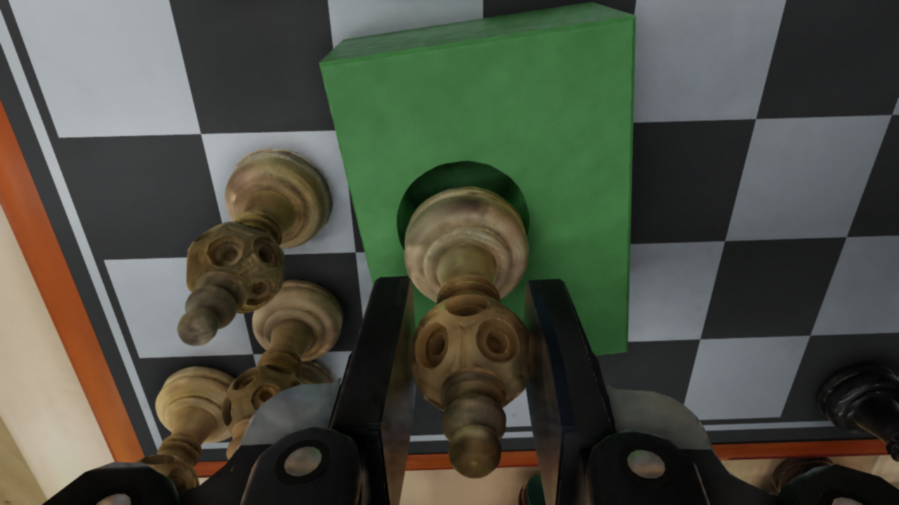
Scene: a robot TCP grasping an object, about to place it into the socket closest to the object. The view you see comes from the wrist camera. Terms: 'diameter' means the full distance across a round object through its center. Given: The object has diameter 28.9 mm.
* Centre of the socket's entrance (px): (463, 224)
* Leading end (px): (465, 239)
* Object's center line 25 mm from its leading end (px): (469, 296)
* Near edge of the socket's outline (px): (455, 161)
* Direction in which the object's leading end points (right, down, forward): [-0.01, -0.48, 0.88]
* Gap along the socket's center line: 0.3 mm
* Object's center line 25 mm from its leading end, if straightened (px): (472, 296)
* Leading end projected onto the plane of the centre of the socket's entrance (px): (465, 238)
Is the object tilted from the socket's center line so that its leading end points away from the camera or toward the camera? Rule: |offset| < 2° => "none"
none
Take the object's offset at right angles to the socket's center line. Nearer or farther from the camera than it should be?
farther
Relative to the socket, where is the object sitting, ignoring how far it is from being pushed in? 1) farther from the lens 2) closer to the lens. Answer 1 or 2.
1
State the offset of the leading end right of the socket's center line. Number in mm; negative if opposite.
0.2
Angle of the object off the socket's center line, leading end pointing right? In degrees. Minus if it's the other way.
1.2
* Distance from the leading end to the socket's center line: 3.9 mm
